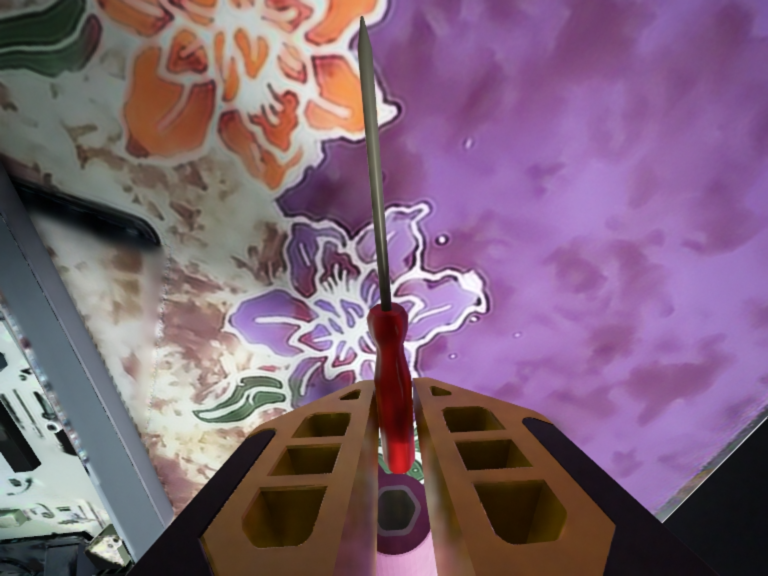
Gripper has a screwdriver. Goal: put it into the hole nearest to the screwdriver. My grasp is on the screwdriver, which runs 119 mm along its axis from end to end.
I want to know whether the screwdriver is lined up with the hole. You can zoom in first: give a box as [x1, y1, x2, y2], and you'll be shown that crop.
[280, 346, 510, 576]
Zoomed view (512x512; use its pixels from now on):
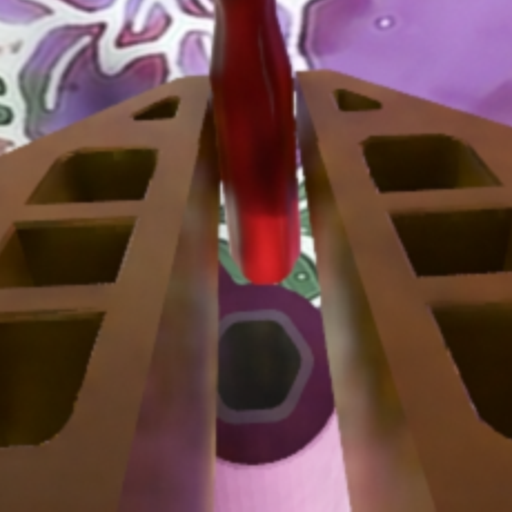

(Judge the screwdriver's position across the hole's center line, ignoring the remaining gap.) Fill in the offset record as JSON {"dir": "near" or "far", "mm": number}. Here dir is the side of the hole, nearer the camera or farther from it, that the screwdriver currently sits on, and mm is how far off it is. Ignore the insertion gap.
{"dir": "far", "mm": 1.4}

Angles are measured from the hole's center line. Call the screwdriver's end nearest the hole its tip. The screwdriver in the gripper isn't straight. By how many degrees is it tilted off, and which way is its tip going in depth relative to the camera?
3°, tip away from the camera

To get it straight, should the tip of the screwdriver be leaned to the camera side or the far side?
Lean it 3° to the camera side.

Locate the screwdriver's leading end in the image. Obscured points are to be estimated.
(266,263)

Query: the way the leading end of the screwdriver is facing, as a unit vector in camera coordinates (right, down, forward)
[0.08, 0.93, 0.36]

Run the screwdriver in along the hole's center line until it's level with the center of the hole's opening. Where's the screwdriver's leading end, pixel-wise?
(275,350)
